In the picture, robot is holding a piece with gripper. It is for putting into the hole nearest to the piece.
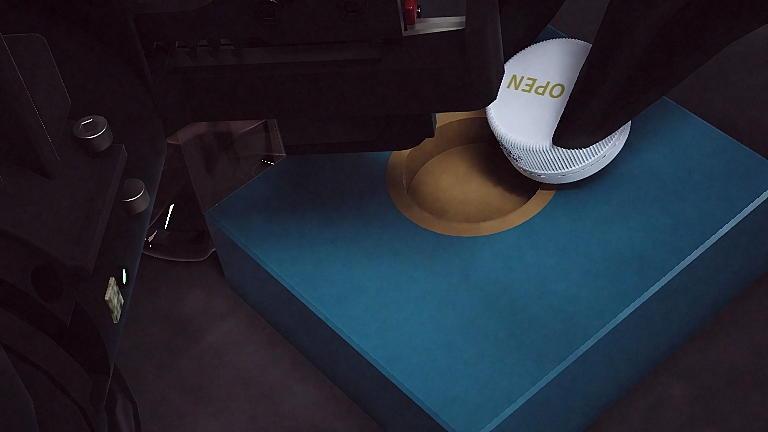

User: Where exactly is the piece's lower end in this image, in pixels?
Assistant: [567, 128]
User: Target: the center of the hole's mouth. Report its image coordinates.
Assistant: [473, 168]
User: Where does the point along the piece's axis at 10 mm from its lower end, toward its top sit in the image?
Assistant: [554, 103]
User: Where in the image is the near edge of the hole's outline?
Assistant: [477, 222]
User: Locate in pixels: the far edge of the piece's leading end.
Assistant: [558, 77]
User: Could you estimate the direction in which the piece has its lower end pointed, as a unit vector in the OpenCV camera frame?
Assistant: [0.38, 0.50, 0.78]
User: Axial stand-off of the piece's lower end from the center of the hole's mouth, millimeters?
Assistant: 7.8 mm
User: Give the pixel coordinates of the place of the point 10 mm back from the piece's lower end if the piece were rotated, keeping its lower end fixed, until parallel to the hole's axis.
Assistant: [565, 96]
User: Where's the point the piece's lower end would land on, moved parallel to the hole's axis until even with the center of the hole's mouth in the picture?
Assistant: [568, 151]
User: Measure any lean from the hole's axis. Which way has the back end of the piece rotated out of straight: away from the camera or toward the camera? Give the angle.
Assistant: Toward the camera, 8°
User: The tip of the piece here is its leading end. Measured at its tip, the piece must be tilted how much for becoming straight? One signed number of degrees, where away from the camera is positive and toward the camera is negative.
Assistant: -8°
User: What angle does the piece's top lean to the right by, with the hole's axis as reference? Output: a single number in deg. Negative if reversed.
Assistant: -14
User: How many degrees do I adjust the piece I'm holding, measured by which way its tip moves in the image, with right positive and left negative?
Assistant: -14°
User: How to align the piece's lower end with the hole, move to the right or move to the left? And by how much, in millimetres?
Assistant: 22.2 mm left
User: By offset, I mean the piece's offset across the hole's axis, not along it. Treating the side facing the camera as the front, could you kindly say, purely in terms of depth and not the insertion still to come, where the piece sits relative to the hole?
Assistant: Behind it
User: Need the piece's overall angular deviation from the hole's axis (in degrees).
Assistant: 16
